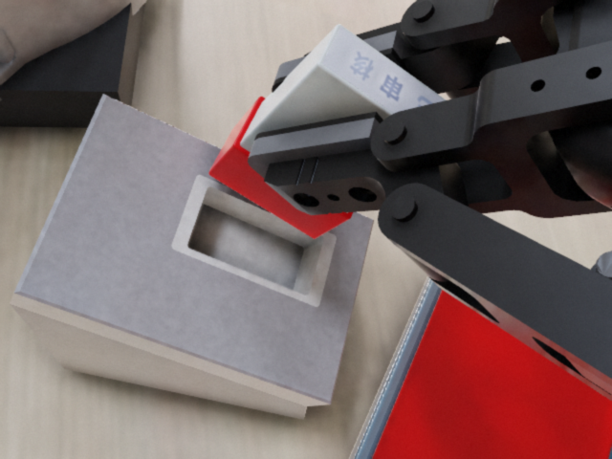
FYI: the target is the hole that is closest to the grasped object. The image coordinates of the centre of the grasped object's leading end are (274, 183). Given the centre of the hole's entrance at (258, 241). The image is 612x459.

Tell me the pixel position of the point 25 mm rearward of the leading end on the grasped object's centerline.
(310, 153)

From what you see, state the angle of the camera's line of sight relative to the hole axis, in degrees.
27 degrees

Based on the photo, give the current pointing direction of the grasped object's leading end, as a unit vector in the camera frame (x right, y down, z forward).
[-0.43, 0.27, 0.86]

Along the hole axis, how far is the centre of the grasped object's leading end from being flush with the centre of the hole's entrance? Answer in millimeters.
4.2 mm

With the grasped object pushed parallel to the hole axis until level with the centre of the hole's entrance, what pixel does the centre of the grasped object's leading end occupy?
(269, 188)

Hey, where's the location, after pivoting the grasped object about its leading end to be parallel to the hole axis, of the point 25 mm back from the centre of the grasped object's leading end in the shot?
(311, 154)

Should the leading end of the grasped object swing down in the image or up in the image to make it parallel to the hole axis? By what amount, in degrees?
up, 1 degree

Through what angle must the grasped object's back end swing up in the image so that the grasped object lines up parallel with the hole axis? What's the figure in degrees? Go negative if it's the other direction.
-1

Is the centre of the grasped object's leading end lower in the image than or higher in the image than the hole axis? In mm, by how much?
higher, 17.3 mm

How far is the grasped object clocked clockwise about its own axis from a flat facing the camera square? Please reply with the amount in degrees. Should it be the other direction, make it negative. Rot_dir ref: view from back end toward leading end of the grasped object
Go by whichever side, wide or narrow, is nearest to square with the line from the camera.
-21

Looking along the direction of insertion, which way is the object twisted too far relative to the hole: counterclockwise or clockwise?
clockwise

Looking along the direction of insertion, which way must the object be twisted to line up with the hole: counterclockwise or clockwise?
counterclockwise

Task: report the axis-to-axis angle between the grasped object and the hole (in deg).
1 degree
